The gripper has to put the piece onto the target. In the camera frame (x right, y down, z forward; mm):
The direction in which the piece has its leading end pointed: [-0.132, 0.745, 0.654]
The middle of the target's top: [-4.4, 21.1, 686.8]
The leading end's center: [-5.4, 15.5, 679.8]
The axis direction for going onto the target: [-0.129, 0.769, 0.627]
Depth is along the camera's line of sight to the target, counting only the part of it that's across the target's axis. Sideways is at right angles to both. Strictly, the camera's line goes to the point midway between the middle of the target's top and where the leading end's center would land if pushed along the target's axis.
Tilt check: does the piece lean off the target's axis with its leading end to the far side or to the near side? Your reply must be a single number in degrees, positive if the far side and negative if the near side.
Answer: 2
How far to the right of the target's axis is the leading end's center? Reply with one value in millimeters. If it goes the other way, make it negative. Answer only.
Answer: -2.0
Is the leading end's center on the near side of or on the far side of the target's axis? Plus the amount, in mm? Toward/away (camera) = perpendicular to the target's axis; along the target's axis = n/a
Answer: Near side, 2.1 mm
